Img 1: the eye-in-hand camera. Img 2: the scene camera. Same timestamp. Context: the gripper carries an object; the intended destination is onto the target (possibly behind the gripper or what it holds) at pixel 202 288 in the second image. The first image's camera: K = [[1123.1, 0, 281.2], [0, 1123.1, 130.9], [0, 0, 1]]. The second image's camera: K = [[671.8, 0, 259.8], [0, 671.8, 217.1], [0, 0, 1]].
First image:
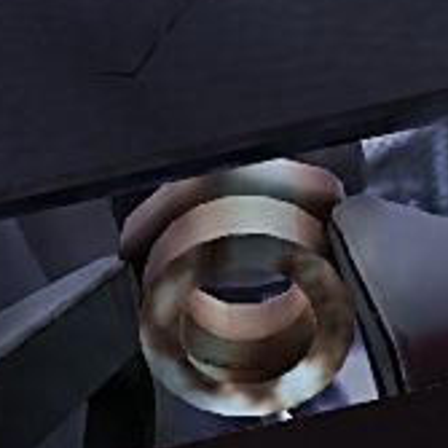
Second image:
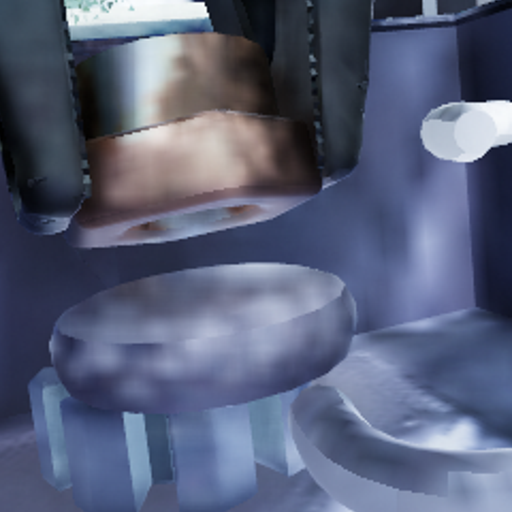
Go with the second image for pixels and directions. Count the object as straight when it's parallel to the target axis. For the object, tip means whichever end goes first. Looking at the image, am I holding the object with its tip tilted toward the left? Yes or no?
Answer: No

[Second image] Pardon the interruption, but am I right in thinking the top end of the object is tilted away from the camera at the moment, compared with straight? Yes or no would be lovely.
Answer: Yes
